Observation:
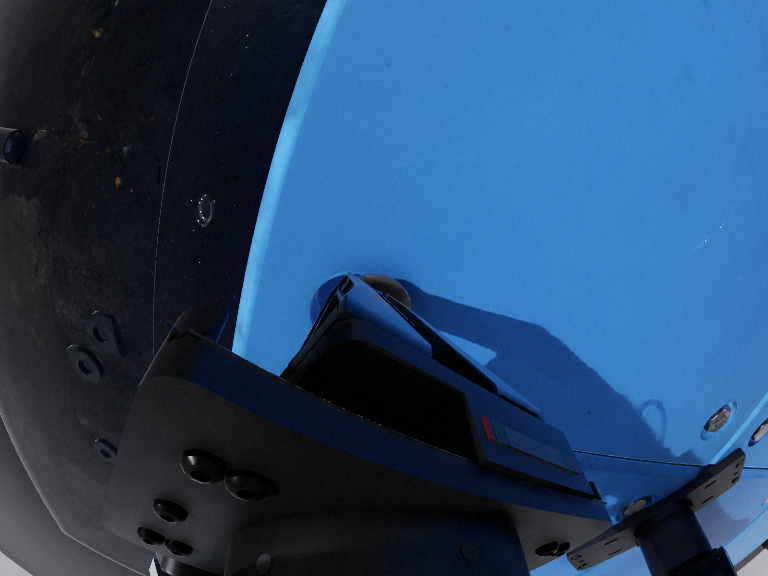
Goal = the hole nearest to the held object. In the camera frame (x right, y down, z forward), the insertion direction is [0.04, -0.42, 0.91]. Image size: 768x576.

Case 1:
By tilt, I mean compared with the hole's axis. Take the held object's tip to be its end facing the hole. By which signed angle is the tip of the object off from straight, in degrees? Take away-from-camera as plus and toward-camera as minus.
+3°
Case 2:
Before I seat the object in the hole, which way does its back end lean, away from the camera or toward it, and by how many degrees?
Toward the camera, by 3 degrees.
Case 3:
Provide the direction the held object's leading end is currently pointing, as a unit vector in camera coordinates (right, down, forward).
[-0.01, -0.38, 0.92]
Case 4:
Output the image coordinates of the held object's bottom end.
(373, 308)
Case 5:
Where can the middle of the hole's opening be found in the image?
(355, 316)
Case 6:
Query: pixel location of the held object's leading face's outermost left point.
(336, 302)
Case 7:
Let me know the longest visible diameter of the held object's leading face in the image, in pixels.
75 px
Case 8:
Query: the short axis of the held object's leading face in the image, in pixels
67 px
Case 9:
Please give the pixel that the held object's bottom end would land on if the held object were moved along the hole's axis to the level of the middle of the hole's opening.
(374, 297)
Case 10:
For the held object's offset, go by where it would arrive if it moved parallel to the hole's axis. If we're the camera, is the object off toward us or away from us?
toward us
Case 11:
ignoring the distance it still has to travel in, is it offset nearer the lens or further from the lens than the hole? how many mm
nearer the lens, 10.9 mm
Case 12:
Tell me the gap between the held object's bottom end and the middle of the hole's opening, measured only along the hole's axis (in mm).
9.5 mm
